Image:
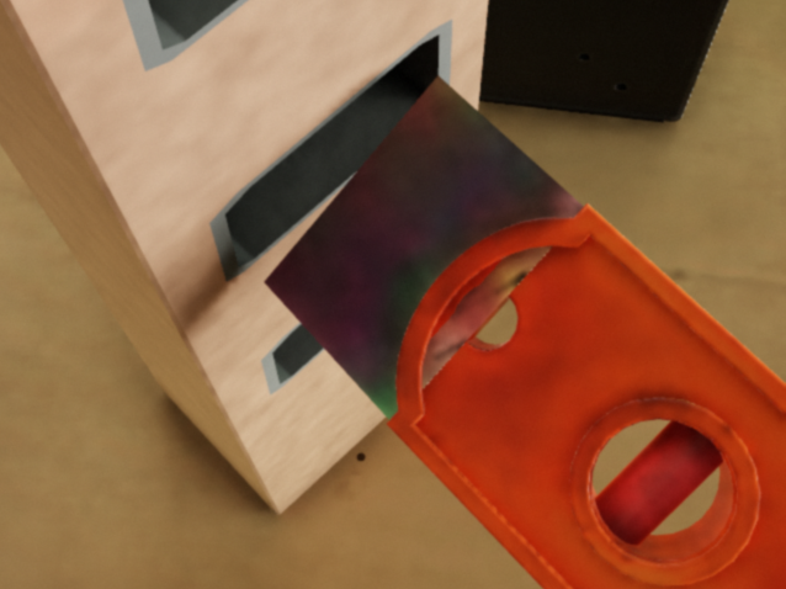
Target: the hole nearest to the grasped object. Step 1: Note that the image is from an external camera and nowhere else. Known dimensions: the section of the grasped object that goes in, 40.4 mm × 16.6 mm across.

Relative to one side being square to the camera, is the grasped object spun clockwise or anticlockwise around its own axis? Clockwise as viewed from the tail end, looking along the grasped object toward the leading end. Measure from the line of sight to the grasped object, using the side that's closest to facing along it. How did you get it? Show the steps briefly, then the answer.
Across its leading end, its midline runs from (264, 276) to (439, 77)
Square to the camera, that would run from (258, 275) to (443, 82)
So it's rolled about 7° anticlockwise
Answer: anticlockwise
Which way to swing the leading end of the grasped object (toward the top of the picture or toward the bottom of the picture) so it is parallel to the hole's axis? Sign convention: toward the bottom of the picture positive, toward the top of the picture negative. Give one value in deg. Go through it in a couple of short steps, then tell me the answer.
Leading end at (349, 179)
50 mm back along its center line: (596, 417)
If it were straight, that would be at (602, 408)
The difference has a component of 11.2 px toward the bottom of the picture
At about 7.34 px/mm, that's 11.2 / 7.34 = 1.5 mm
Its tail end leans asin(1.5 / 50) = 2° that way, so its leading end points toward the top of the picture
Answer: 2
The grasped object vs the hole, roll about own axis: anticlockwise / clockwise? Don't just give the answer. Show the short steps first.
Across its leading end, its midline runs from (264, 276) to (439, 77)
Matched to the hole, that would run from (250, 264) to (444, 99)
So it's rolled about 25° anticlockwise
Answer: anticlockwise
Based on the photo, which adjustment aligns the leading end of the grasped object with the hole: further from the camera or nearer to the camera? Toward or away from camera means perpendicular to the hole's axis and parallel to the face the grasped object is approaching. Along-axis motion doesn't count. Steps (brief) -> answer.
Leading end at (349, 179), hole at (337, 153)
Gap along the axis ≈ 5.5 mm
Pushed straight in, it lands at (324, 157)
Its miss has a component of 6.5 px nearer to the camera
Scale that way ≈ 2.72 px/mm
Offset = 6.5 / 2.72 = 2.4 mm
Answer: further
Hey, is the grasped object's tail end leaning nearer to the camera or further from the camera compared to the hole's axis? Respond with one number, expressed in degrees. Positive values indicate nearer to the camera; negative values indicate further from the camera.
-5
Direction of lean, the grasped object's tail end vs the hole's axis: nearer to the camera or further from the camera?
further
